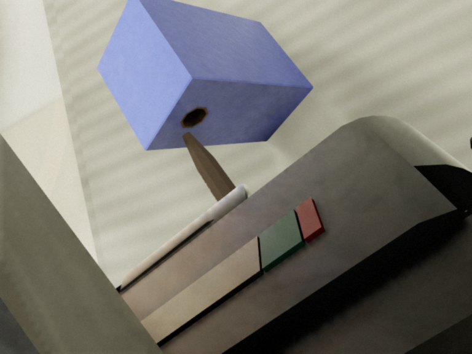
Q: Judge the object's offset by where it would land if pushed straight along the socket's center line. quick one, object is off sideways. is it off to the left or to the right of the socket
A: to the left
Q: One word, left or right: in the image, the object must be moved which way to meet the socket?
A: right
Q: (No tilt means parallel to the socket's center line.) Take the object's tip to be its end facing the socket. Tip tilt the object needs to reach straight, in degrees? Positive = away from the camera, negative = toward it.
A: +6.7°
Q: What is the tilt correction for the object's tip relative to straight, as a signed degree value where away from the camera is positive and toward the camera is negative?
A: +6.7°
